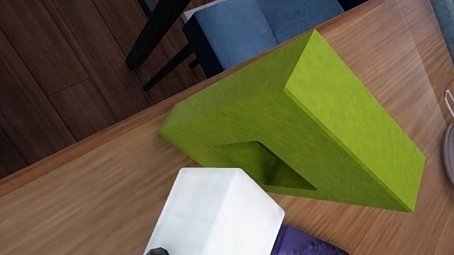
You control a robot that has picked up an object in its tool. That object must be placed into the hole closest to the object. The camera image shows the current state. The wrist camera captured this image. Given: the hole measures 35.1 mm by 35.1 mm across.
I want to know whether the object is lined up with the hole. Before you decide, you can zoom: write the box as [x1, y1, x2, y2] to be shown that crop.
[110, 25, 340, 255]
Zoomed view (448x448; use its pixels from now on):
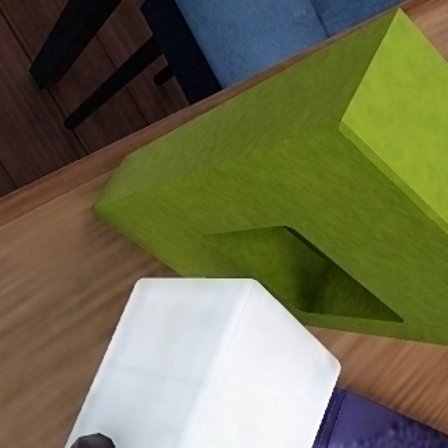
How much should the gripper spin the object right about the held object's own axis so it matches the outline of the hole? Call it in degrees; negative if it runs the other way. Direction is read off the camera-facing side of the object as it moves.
-14
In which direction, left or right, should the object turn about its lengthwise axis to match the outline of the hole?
Left
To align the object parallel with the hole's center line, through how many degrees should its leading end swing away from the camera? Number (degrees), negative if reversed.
-8
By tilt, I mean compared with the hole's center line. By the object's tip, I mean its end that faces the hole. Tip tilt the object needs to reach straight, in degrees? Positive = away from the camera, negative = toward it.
-8°
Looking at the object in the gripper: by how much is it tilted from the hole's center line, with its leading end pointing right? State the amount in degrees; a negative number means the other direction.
-5
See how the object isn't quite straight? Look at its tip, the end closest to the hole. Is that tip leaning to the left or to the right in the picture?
Left
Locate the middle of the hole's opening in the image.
(295, 276)
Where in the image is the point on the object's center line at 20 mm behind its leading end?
(201, 410)
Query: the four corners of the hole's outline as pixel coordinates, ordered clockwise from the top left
(199, 235), (289, 224), (408, 323), (300, 311)
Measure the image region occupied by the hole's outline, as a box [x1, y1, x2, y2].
[199, 224, 408, 323]
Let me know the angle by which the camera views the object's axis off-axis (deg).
70 deg
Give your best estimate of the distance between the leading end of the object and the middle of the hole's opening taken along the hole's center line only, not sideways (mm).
14.1 mm
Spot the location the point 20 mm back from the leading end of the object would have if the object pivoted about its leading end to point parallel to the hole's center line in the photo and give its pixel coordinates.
(192, 407)
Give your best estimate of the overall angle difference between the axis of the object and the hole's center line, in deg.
9 deg
